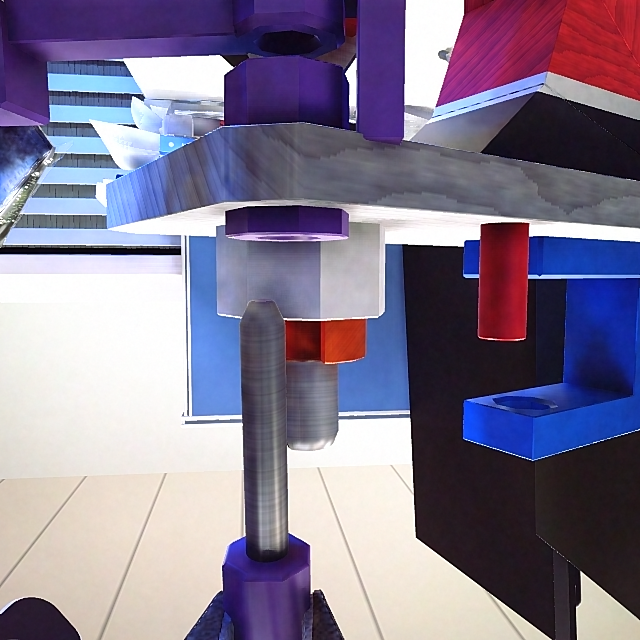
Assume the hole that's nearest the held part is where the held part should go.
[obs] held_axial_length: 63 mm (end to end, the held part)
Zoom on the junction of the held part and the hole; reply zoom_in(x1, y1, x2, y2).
zoom_in(100, 120, 490, 510)
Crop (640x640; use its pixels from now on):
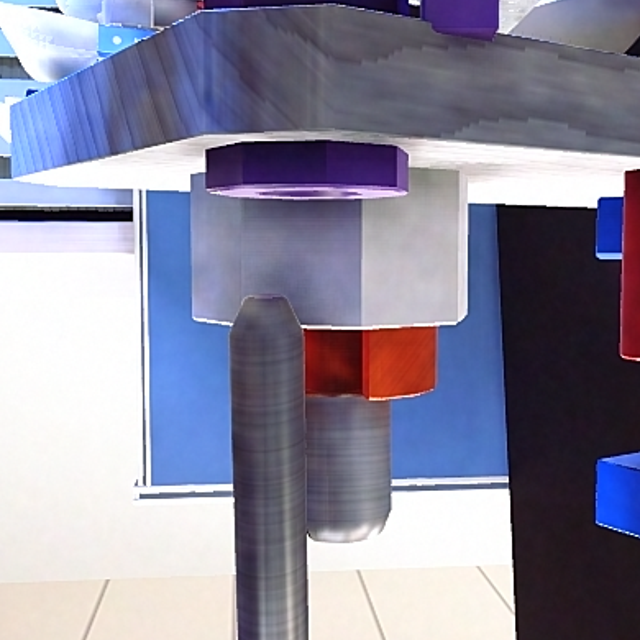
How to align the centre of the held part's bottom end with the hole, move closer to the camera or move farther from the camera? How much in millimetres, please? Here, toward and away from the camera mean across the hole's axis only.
Unclear from this view: somewhere between 1.0 mm farther and 12.0 mm farther. I'd look again from closer, or from another side.
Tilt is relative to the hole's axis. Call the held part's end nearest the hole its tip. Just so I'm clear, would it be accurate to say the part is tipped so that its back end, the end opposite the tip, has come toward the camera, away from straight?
No
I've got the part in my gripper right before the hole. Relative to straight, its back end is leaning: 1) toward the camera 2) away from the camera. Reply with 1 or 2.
2
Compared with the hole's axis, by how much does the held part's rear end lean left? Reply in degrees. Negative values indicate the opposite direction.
-1
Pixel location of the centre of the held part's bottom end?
(265, 295)
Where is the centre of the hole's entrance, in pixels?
(309, 193)
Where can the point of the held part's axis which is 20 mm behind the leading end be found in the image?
(270, 502)
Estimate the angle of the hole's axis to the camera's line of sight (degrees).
87
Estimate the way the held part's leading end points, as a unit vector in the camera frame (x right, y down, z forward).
[0.00, -0.99, -0.17]
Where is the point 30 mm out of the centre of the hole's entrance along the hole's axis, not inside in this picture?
(309, 502)
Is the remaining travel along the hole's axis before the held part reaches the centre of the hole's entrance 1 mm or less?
no
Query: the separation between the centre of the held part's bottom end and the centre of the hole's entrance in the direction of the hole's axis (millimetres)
9.6
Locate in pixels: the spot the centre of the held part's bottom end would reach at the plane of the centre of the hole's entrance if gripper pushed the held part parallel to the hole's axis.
(264, 191)
